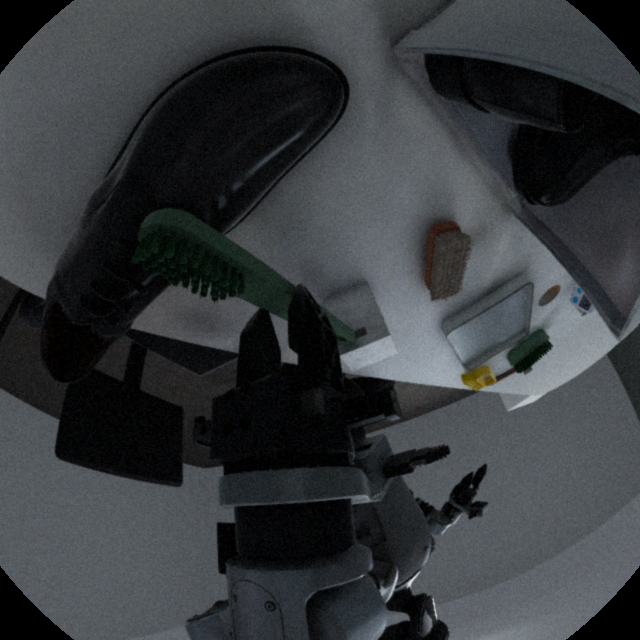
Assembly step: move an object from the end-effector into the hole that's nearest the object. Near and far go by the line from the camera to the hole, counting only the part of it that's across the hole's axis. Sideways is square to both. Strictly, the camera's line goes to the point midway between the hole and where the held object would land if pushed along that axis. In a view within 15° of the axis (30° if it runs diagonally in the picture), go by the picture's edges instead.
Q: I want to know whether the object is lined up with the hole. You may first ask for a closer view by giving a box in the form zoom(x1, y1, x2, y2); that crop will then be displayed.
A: zoom(290, 280, 390, 380)
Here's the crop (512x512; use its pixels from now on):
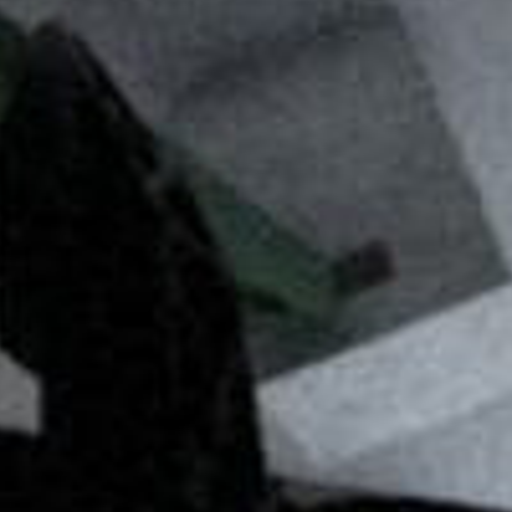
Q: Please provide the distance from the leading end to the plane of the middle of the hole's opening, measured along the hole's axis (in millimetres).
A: 3.5 mm
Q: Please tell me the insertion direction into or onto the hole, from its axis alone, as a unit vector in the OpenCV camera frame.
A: [0.41, 0.51, 0.75]
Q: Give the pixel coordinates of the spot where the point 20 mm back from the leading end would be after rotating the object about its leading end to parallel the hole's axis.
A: (259, 248)
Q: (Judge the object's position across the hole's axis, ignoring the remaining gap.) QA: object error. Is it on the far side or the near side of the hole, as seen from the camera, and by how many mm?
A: Near side, 2.0 mm
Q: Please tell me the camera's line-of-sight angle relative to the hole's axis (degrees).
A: 34°
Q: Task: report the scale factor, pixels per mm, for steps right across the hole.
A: 5.4
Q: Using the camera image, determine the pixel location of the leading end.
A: (298, 302)
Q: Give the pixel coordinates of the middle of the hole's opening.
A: (331, 282)
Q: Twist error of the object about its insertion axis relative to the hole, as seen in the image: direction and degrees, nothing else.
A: clockwise 17°
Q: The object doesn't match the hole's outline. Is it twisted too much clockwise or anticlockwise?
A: clockwise
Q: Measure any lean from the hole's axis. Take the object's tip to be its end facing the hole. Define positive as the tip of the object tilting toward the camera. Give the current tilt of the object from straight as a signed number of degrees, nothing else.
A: -9
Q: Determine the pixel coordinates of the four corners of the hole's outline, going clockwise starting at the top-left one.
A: (267, 286), (382, 237), (396, 278), (279, 327)
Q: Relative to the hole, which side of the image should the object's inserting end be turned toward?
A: Left
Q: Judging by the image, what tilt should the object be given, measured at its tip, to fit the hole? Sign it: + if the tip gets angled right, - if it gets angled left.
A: -11°
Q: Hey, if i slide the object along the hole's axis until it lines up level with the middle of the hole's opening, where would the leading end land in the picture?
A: (304, 311)
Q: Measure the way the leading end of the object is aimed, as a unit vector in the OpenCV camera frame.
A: [0.49, 0.29, 0.82]
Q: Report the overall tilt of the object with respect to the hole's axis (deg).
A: 14°
